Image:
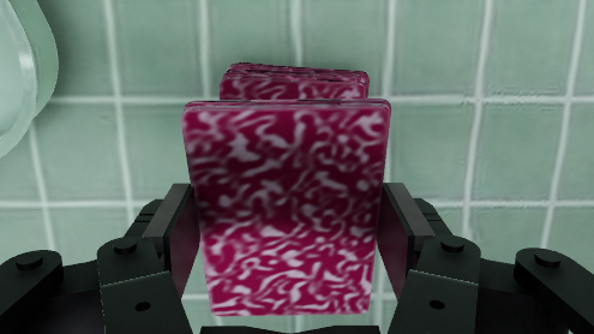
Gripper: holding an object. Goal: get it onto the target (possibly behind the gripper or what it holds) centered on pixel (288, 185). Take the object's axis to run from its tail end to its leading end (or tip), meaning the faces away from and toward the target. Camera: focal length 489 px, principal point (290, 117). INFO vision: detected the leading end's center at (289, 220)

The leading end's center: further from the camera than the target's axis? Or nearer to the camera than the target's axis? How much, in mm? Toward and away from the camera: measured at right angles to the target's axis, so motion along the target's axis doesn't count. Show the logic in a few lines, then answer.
Leading end at (289, 220), target at (288, 185)
Gap along the axis ≈ 44.9 mm
Pushed straight on, it lands at (288, 168)
Its miss has a component of 16.9 px nearer to the camera
Scale that way ≈ 2.28 px/mm
Offset = 16.9 / 2.28 = 7.4 mm
Answer: 7.4 mm nearer

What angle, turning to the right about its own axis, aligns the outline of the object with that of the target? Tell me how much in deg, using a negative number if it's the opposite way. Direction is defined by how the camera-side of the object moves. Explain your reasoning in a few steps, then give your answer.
Across its leading end, its midline runs from (199, 221) to (378, 218)
Matched to the target, that would run from (199, 217) to (377, 222)
So it's rolled about 3° to the left
Answer: 3

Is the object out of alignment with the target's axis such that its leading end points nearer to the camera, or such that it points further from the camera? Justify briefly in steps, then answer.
If it were straight, the object would be seen about 27° from end-on
It's seen about 44° from end-on
Its tail end leans 44 - 27 = 17° further from the camera, so its leading end points nearer to the camera
Answer: nearer
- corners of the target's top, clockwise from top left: (218, 76), (367, 82), (350, 281), (217, 277)
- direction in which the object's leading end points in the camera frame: [-0.01, -0.53, 0.85]
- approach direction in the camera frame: [-0.01, -0.27, 0.96]
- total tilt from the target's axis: 16 degrees
